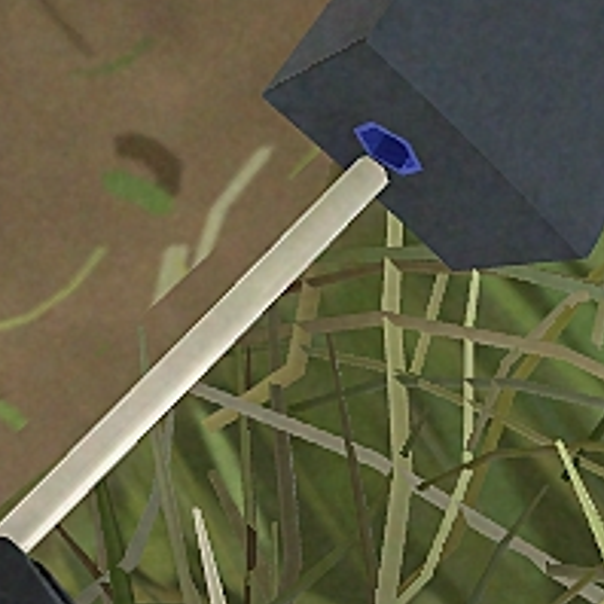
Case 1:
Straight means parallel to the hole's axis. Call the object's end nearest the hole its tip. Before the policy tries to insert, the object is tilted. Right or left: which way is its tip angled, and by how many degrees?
Right, 9 degrees
